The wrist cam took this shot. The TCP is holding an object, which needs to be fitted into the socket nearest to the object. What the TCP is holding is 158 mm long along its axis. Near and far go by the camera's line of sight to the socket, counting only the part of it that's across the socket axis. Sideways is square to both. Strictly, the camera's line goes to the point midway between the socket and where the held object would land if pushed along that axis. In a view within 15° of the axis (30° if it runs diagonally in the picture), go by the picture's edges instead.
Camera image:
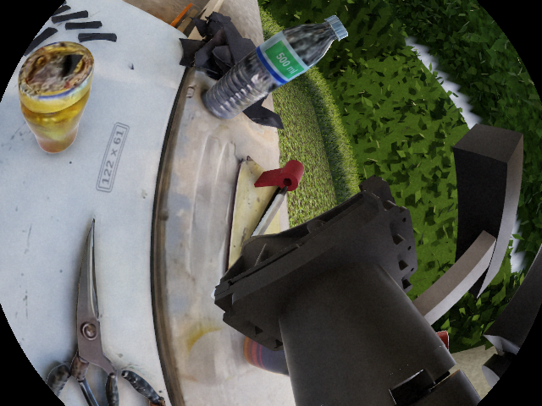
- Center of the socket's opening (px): (287, 182)
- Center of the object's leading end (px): (286, 186)
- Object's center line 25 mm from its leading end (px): (279, 198)
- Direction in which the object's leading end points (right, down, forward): [0.39, -0.60, 0.70]
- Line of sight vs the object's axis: 39.0 degrees
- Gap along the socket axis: 8.9 mm
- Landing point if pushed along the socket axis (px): (288, 183)
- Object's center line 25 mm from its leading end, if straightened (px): (280, 198)
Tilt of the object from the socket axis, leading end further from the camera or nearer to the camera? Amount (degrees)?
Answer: 2.1 degrees nearer
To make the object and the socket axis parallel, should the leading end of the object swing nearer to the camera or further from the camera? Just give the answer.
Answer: Further
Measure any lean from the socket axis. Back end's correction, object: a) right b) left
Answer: a
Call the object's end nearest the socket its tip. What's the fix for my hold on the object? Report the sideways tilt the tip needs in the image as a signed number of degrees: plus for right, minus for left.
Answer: -2.5°
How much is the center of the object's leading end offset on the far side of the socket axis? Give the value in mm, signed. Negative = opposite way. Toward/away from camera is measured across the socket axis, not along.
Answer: 0.3
